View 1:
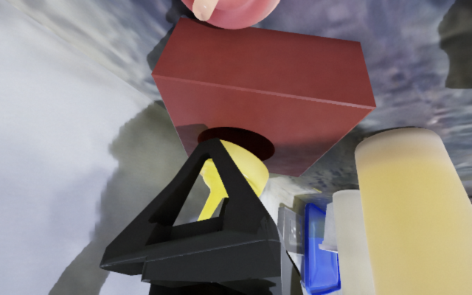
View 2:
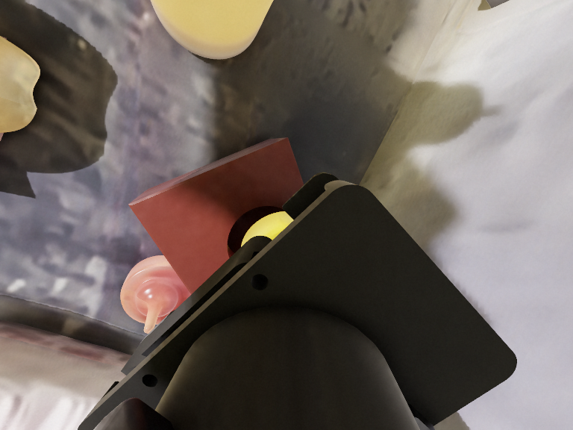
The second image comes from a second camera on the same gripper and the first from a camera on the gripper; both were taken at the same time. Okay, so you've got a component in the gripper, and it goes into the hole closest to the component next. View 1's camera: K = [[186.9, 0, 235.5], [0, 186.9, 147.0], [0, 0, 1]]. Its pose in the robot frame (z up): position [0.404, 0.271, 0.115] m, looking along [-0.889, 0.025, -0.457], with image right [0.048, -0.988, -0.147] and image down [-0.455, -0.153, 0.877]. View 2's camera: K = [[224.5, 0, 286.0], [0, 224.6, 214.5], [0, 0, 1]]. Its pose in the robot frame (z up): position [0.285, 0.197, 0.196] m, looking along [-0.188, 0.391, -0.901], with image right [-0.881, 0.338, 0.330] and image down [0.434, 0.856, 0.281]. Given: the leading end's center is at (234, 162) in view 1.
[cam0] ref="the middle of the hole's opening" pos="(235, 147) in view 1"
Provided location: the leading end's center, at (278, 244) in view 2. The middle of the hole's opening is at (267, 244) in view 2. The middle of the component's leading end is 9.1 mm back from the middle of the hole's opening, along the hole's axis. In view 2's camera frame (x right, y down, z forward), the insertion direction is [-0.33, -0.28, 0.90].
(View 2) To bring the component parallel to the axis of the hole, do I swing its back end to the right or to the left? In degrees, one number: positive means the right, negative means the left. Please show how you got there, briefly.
Leading end at (278, 244)
10 mm back along its center line: (283, 254)
If it were straight, that would be at (283, 250)
The difference has a component of 0.8 px to the right
At about 1.45 px/mm, that's 0.8 / 1.45 = 0.6 mm
Its back end leans asin(0.6 / 10) = 3° that way, so its leading end points to the left
Answer: -3

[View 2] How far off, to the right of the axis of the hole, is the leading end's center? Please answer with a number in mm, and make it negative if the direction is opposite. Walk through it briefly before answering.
Leading end at (278, 244), hole at (267, 244)
Gap along the axis ≈ 9.1 mm
Pushed straight in, it lands at (275, 239)
Its miss has a component of 8.2 px to the right
Scale that way ≈ 1.33 px/mm
Offset = 8.2 / 1.33 = 6.2 mm
Answer: 6.2

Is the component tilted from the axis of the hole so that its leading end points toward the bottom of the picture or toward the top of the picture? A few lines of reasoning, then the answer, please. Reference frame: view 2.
Leading end at (278, 244)
10 mm back along its center line: (283, 254)
If it were straight, that would be at (283, 250)
The difference has a component of 4.2 px toward the bottom of the picture
At about 1.37 px/mm, that's 4.2 / 1.37 = 3.1 mm
Its back end leans asin(3.1 / 10) = 18° that way, so its leading end points toward the top of the picture
Answer: Up

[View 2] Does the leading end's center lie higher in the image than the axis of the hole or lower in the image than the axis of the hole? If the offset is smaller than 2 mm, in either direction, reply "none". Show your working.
Leading end at (278, 244), hole at (267, 244)
Gap along the axis ≈ 9.1 mm
Pushed straight in, it lands at (275, 239)
Its miss has a component of 4.3 px toward the top of the picture
Scale that way ≈ 1.26 px/mm
Offset = 4.3 / 1.26 = 3.4 mm
Answer: Higher
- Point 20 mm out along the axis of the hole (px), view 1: (231, 172)
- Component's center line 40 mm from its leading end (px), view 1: (208, 209)
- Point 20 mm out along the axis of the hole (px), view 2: (274, 257)
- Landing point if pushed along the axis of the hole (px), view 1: (236, 151)

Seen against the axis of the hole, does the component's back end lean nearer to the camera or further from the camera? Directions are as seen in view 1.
Nearer

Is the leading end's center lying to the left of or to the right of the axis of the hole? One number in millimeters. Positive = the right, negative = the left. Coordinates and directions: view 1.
1.2
